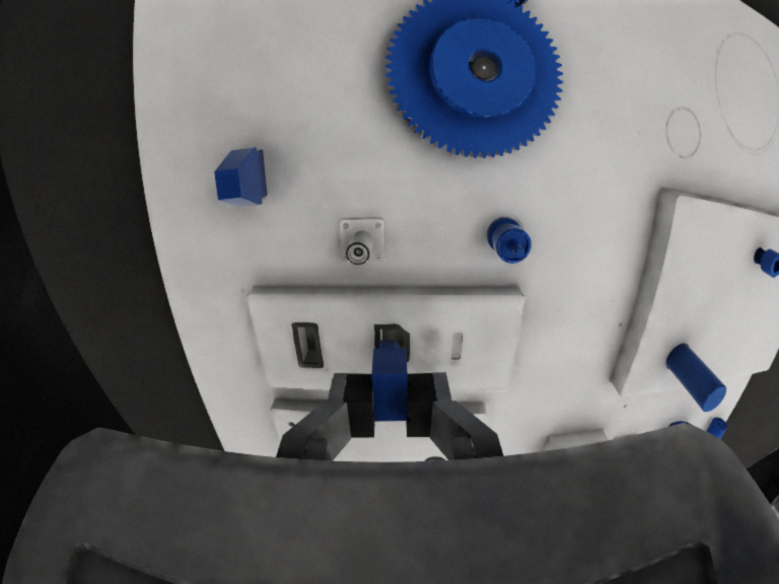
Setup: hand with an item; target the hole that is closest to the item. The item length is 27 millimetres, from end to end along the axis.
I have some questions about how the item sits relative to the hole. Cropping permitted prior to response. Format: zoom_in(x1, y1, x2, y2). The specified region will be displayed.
zoom_in(320, 290, 470, 440)
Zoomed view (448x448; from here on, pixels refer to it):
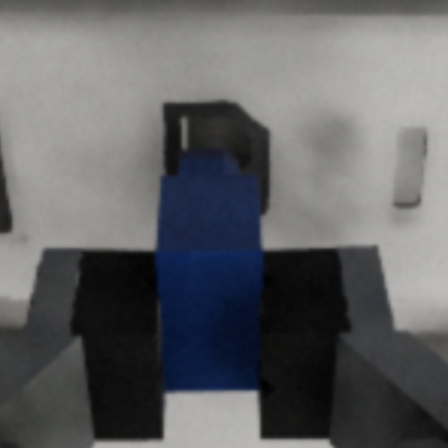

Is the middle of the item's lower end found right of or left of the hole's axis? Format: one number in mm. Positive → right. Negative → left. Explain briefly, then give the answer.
Leading end at (211, 202), hole at (216, 172)
Gap along the axis ≈ 7.2 mm
Pushed straight in, it lands at (213, 172)
Its miss has a component of 3.5 px left
Scale that way ≈ 7.01 px/mm
Offset = 3.5 / 7.01 = 0.5 mm
Answer: -0.5

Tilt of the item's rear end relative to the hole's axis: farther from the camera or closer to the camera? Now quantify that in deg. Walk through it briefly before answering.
If it were straight, the item would be seen about 36° from end-on
It's seen about 32° from end-on
Its rear end leans 36 - 32 = 4° closer to the camera, so its leading end points farther from the camera
Answer: 4° closer

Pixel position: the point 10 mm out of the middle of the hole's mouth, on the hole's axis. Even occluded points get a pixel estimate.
(214, 213)

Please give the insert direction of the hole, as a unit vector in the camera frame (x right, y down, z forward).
[0.04, -0.43, 0.90]

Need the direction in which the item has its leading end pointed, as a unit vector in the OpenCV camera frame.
[0.00, -0.37, 0.93]

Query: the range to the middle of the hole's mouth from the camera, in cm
15.5 cm
